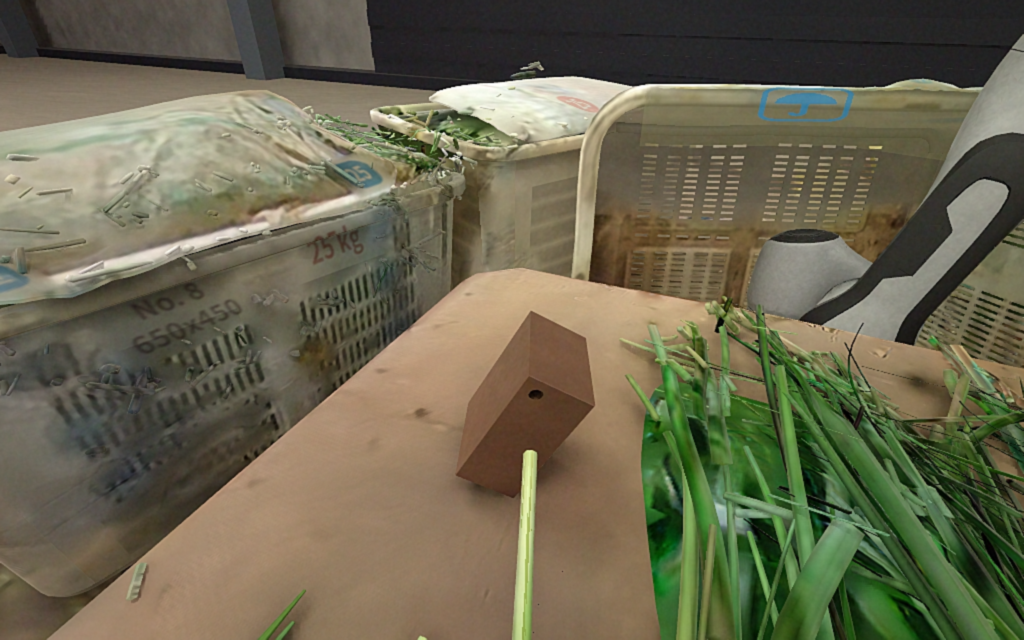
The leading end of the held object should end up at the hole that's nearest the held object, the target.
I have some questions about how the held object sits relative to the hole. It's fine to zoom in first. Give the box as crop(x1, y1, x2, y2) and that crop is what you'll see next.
crop(470, 340, 660, 530)
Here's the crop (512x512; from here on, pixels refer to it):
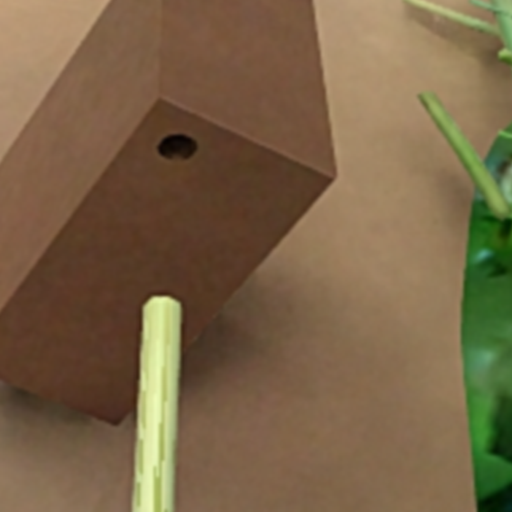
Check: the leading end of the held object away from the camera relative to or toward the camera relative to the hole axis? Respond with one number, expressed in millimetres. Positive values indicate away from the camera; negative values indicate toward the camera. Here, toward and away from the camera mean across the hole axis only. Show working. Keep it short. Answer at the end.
Leading end at x=162, y=301, hole at x=177, y=147
Gap along the axis ≈ 22.3 mm
Pushed straight in, it lands at x=165, y=184
Its miss has a component of 37.5 px away from the camera
Scale that way ≈ 5.22 px/mm
Offset = 37.5 / 5.22 = 7.2 mm
So: +7.2
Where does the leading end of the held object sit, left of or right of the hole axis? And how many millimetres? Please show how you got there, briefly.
Leading end at x=162, y=301, hole at x=177, y=147
Gap along the axis ≈ 22.3 mm
Pushed straight in, it lands at x=165, y=184
Its miss has a component of 11.6 px left
Scale that way ≈ 6.93 px/mm
Offset = 11.6 / 6.93 = 1.7 mm
So: left, 1.7 mm
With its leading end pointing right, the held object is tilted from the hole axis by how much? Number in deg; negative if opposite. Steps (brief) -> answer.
Leading end at x=162, y=301
20 mm back along its center line: x=157, y=428
If it were straight, that would be at x=160, y=430
The difference has a component of 2.8 px left
At about 8.42 px/mm, that's 2.8 / 8.42 = 0.3 mm
Its tail end leans asin(0.3 / 20) = 1° that way, so its leading end points right
So: +1
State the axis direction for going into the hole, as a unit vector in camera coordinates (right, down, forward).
[0.05, -0.54, 0.84]
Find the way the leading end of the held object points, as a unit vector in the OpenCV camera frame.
[0.07, -0.52, 0.85]
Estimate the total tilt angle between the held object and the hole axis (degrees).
1°
